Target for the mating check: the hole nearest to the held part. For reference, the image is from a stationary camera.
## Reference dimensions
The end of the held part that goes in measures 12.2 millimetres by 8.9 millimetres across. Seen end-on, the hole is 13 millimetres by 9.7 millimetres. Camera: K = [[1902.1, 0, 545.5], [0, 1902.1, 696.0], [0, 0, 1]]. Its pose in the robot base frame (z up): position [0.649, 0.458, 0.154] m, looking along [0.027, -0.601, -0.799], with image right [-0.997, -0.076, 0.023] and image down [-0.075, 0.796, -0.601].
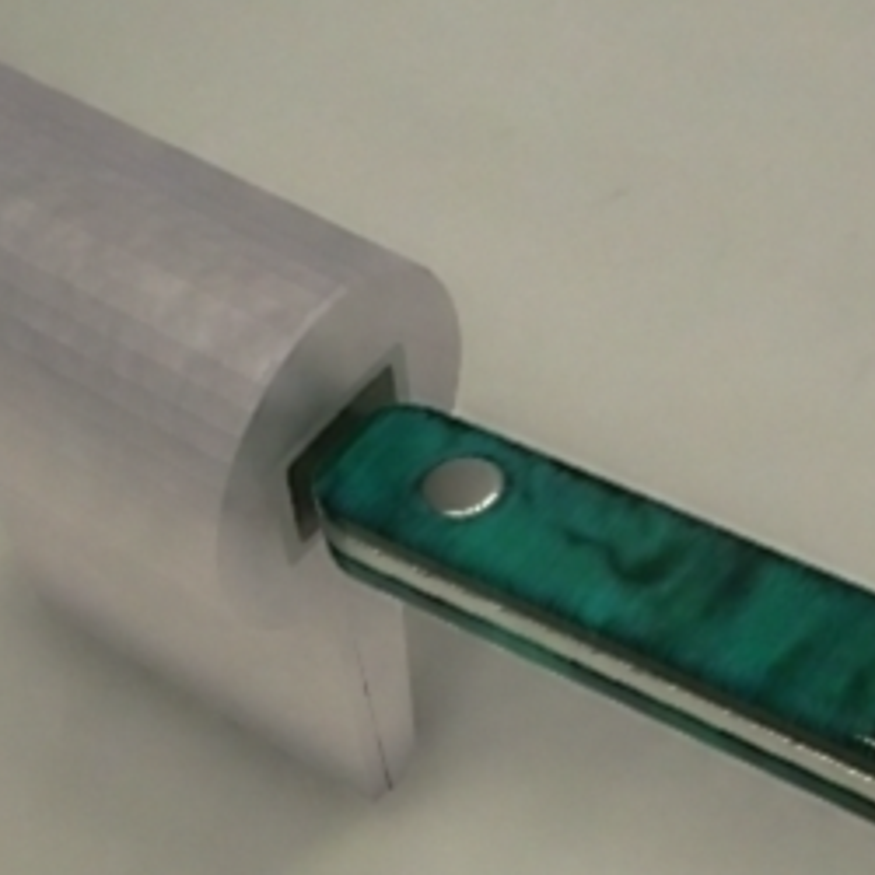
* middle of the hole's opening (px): (346, 454)
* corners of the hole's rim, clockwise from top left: (392, 357), (402, 442), (300, 550), (283, 468)
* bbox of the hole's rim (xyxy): [283, 357, 402, 550]
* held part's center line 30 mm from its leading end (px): (682, 625)
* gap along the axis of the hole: 1.1 mm
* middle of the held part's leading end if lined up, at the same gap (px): (358, 461)
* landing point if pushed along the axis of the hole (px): (331, 465)
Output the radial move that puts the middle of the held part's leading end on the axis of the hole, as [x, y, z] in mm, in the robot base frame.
[-0.9, -1.5, -0.4]
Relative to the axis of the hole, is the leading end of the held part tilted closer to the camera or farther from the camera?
farther
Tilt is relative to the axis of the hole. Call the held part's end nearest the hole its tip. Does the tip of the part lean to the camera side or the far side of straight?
It leans to the far side, by 5°.
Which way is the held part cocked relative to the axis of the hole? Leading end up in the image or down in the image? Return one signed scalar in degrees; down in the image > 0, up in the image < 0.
3
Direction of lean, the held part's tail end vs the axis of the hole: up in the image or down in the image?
up
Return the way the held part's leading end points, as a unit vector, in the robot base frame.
[0.86, -0.50, -0.11]
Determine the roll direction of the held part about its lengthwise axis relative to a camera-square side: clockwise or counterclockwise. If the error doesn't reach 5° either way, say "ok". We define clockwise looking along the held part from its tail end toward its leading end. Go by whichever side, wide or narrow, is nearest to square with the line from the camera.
clockwise
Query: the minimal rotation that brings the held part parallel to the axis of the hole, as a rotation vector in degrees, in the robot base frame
[-3, -5, 1]
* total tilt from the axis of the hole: 6°
